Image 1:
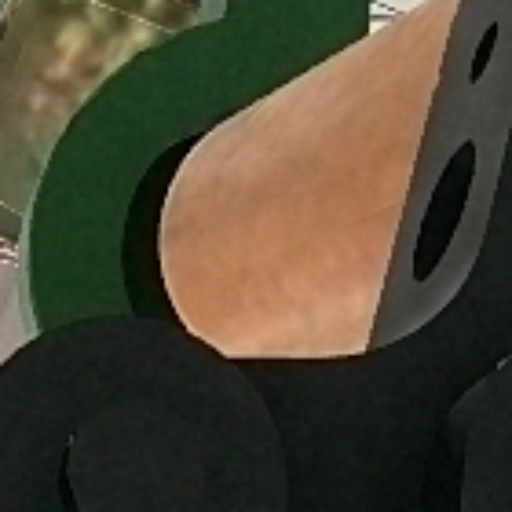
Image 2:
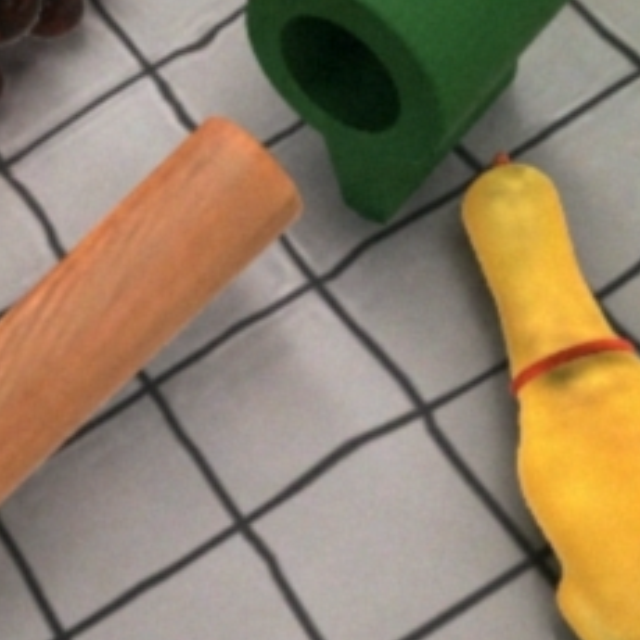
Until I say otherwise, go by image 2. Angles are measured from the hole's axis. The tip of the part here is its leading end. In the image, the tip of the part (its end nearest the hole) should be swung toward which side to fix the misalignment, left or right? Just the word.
left

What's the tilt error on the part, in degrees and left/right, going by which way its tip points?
3° right

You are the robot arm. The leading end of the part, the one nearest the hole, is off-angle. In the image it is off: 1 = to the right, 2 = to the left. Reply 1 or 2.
1

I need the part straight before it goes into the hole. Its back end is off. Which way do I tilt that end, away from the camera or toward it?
Toward the camera.

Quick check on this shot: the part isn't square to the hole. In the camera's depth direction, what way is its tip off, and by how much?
Toward the camera, 9°
